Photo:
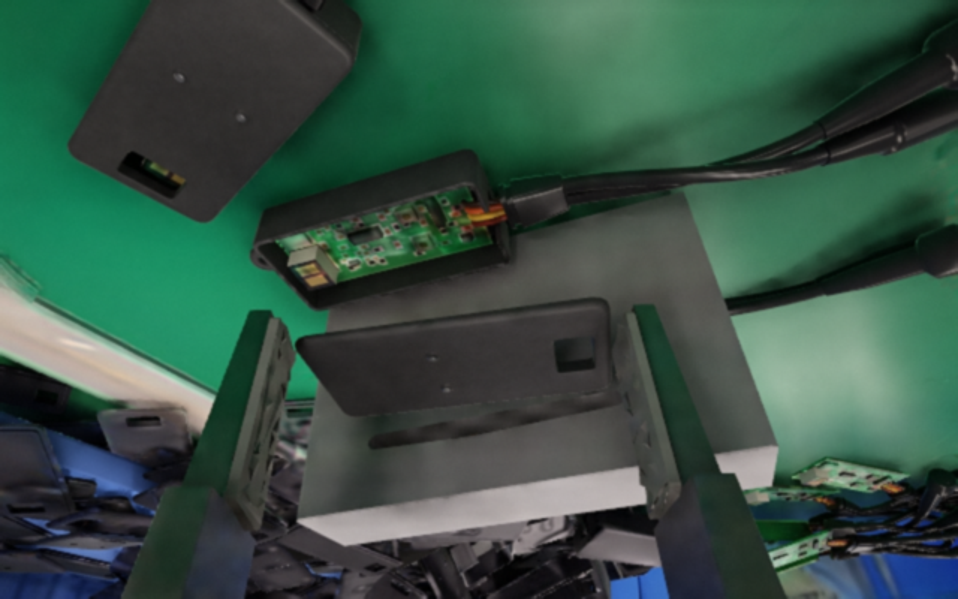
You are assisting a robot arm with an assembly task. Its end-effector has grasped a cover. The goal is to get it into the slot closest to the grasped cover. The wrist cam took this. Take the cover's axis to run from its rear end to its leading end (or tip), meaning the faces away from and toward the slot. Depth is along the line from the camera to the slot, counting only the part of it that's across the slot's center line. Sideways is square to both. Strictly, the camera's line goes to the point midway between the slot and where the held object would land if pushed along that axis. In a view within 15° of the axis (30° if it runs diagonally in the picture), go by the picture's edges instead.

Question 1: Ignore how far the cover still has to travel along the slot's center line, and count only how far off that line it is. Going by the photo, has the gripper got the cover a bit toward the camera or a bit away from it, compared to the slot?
A bit away from the camera, 3 mm.
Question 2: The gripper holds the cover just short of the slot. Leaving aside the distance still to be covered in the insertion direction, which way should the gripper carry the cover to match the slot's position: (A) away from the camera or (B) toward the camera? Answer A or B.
B
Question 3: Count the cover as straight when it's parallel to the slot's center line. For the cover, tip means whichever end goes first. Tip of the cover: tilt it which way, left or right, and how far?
8° to the right
